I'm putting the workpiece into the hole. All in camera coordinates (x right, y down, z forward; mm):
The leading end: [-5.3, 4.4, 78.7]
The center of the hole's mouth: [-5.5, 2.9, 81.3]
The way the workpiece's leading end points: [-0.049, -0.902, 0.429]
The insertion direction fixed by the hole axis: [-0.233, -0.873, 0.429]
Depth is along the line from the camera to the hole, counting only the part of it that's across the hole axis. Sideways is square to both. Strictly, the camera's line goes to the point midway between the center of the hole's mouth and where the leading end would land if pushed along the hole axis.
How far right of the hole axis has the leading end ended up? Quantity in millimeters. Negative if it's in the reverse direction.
-0.4
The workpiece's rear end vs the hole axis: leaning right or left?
left
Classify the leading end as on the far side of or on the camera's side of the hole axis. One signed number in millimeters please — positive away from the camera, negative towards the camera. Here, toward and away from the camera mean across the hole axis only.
-1.7
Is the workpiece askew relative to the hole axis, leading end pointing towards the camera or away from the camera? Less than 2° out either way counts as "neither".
neither
